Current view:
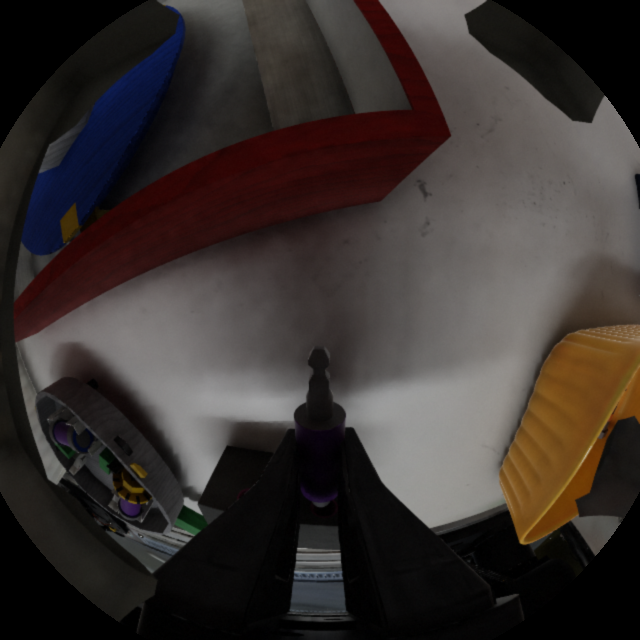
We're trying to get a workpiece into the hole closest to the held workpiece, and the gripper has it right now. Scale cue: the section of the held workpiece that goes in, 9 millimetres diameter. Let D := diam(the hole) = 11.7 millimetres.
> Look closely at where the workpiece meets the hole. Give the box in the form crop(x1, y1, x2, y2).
crop(270, 440, 370, 540)
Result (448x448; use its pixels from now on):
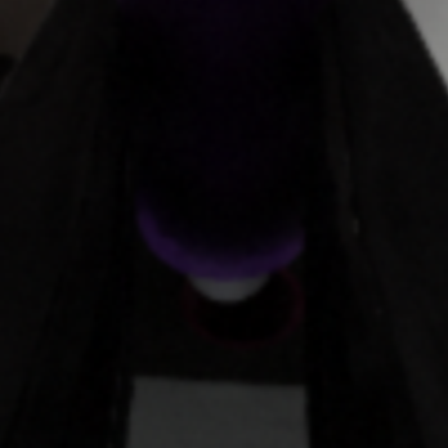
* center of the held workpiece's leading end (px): [228, 280]
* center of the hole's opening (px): [242, 300]
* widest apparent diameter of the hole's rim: 106 px
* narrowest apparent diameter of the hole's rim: 82 px
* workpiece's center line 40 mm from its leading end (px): [225, 41]
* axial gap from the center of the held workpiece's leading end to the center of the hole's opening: 0.46 cm
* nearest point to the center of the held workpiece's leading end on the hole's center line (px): [245, 279]
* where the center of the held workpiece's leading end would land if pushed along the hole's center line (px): [226, 300]

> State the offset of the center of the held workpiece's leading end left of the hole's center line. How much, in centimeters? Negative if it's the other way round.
0.18

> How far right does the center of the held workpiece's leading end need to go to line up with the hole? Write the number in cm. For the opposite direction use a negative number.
0.18

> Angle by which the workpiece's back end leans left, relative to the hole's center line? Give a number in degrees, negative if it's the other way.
3

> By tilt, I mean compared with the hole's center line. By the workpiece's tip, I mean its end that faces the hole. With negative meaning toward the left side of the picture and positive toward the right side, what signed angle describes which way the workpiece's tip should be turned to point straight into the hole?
-3°

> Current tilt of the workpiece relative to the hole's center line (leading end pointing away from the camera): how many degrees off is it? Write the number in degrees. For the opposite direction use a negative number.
1
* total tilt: 4°
